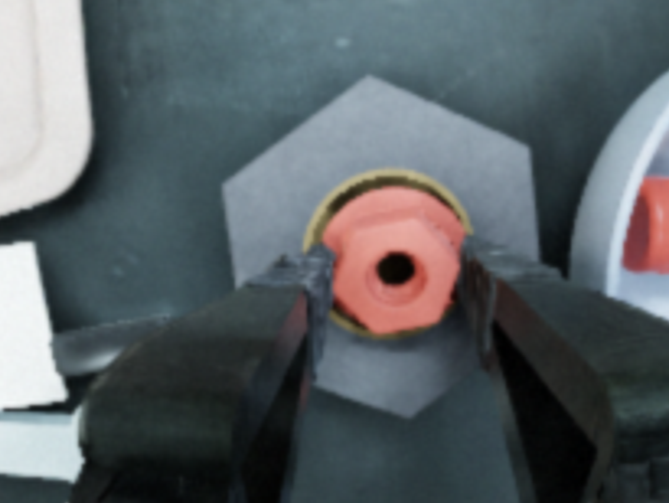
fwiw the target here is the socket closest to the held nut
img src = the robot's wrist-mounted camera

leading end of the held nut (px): (394, 259)
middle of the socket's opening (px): (390, 255)
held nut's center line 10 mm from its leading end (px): (395, 274)
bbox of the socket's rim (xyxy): [310, 176, 467, 332]
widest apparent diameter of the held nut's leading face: 150 px
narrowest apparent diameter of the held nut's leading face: 140 px
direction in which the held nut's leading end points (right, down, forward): [0.01, -0.16, 0.99]
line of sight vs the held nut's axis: 19°

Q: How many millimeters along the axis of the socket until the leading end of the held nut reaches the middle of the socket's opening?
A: Hard to tell from nearly end-on: probably 3 to 20 mm. A side view would settle it.
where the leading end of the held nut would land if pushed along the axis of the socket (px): (391, 255)
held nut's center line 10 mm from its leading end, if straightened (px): (401, 267)

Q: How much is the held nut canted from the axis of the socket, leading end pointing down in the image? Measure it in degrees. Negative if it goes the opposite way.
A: -9

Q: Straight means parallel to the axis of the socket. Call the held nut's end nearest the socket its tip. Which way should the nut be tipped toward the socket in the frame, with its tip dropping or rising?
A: dropping

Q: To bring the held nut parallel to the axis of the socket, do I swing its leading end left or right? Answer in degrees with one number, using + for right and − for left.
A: -6

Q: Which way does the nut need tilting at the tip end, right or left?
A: Left
